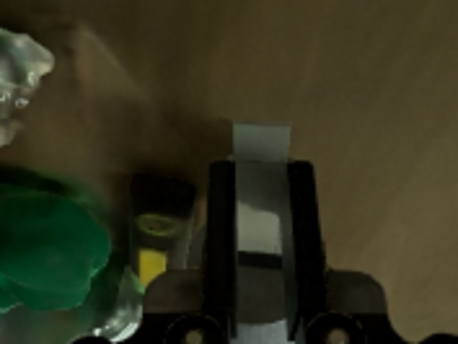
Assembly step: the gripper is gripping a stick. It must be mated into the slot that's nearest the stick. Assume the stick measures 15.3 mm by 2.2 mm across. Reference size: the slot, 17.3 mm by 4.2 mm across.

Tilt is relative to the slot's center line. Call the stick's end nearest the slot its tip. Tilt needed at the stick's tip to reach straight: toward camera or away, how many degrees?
Toward, 2°
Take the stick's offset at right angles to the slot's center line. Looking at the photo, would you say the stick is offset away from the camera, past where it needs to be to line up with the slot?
Yes
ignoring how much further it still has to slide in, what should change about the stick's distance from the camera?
make it closer
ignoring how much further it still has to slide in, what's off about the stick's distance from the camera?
it's too far
